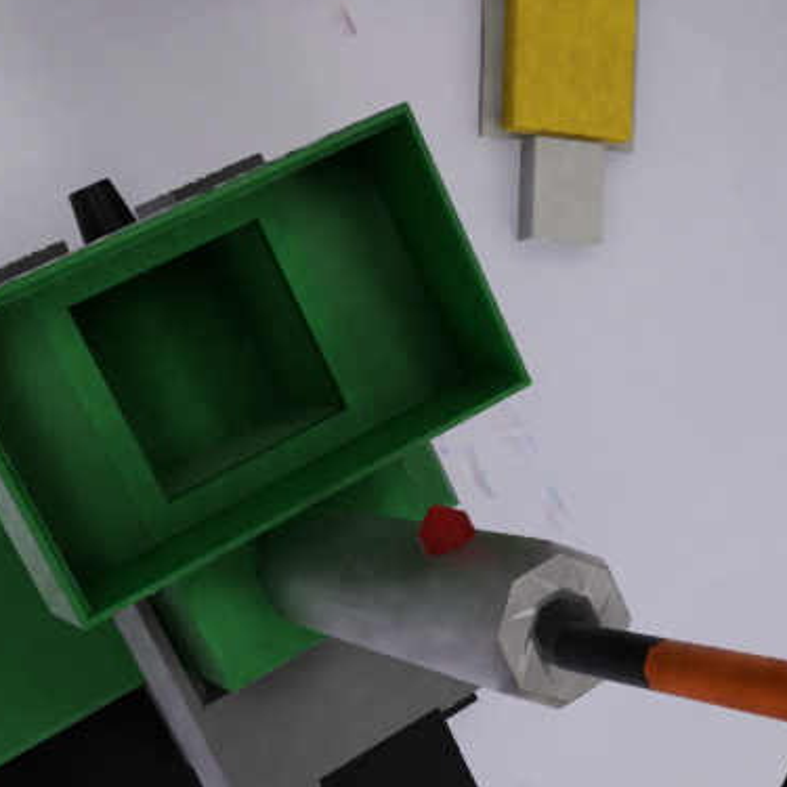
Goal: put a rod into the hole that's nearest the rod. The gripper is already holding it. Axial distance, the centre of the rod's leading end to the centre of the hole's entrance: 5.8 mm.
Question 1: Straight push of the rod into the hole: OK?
No. Shift the rod 2.5 mm up in the image and 2.7 mm farther from the camera. Then slide it straight in.

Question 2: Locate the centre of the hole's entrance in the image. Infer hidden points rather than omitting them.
[565, 628]

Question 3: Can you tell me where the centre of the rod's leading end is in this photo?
[564, 645]

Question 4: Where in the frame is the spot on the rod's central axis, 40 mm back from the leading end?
[721, 677]

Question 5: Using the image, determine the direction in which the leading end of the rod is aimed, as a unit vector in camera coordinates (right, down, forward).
[-0.50, -0.05, 0.87]

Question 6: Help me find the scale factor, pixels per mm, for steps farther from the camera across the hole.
5.9

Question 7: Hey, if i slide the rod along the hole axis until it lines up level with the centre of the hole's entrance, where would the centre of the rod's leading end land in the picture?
[546, 640]

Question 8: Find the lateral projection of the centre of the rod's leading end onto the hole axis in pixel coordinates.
[584, 632]
